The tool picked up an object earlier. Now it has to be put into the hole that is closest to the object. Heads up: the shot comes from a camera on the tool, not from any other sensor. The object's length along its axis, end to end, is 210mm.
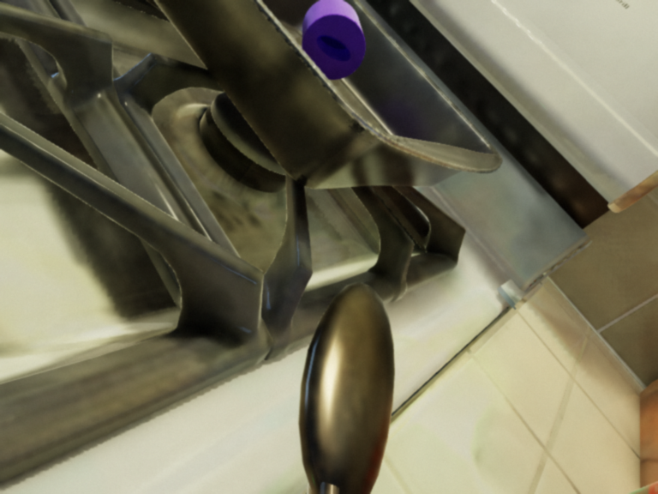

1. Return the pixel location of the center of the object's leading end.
(367, 285)

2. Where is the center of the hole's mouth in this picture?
(333, 48)

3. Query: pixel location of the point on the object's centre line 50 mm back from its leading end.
(333, 467)

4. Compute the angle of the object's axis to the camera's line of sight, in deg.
44°

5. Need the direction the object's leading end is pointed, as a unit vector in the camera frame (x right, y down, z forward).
[0.19, -0.63, 0.76]

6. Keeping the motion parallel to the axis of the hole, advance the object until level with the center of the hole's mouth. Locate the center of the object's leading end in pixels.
(333, 48)

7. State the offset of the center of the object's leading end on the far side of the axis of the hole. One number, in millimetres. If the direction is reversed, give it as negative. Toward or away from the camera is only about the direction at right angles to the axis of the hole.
-0.3

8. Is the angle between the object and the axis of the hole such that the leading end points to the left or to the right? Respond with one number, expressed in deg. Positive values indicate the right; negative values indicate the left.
+13

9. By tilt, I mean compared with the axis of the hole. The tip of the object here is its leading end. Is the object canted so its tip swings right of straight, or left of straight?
Right

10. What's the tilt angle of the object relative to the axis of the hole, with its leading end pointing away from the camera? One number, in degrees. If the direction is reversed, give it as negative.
+2

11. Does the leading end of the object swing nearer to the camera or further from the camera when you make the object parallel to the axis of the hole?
nearer

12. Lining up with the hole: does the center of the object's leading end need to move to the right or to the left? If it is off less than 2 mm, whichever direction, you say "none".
none
